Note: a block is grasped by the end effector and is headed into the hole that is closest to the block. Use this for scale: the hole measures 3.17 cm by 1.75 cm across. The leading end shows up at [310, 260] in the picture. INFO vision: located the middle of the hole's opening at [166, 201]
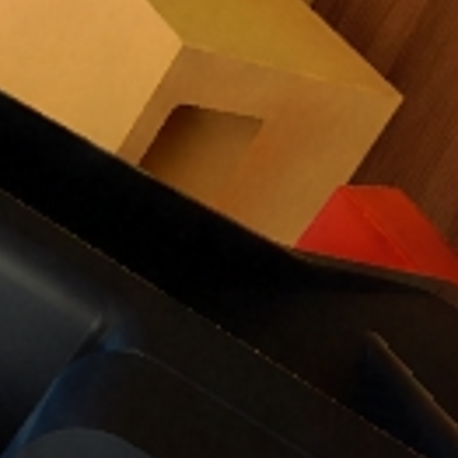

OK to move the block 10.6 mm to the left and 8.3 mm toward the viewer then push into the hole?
No. Tilt the block's back end 6 deg toward the viewer, pivoting on its leading end. Then make that move, and push it straight in.

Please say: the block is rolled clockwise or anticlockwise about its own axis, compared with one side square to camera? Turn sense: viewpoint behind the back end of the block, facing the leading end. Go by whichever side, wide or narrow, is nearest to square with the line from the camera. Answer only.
Anticlockwise
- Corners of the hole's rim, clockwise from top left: [176, 101], [266, 119], [157, 289], [61, 287]
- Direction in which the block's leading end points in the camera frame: [-0.60, -0.58, 0.55]
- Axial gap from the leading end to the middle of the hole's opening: 17.3 mm
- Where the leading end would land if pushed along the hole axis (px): [246, 181]
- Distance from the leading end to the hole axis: 13.4 mm
